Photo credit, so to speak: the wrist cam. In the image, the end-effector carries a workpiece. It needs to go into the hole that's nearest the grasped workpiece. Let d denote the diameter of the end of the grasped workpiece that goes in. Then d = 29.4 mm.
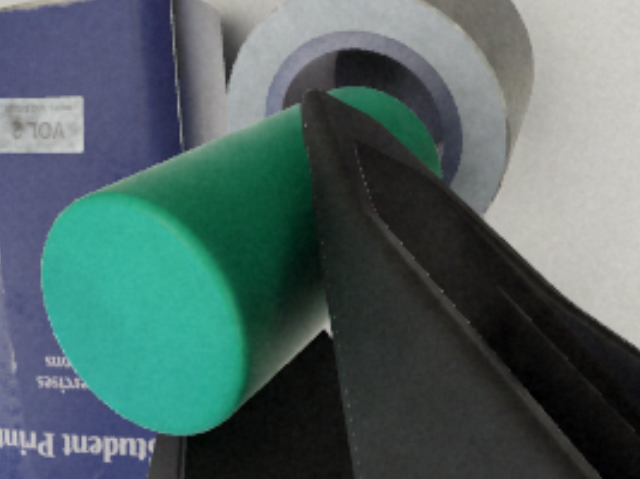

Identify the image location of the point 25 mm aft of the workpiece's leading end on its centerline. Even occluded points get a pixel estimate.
(290, 216)

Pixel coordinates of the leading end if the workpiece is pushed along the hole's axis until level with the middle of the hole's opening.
(378, 149)

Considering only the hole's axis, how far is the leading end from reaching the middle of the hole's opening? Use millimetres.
9.6 mm

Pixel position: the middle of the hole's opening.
(360, 132)

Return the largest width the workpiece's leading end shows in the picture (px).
171

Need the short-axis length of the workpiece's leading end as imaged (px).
149

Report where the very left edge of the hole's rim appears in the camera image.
(280, 120)

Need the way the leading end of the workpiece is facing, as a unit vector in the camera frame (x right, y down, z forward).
[0.47, -0.21, 0.86]

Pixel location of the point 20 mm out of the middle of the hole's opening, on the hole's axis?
(322, 176)

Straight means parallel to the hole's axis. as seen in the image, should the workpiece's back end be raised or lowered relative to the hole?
it should be lowered.

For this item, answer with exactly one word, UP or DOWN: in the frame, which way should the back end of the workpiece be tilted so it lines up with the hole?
DOWN

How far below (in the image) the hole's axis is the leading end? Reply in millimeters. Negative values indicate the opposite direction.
2.8

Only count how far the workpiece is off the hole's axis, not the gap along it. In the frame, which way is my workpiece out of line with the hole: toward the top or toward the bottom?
bottom

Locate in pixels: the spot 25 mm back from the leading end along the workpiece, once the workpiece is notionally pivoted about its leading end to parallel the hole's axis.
(310, 238)
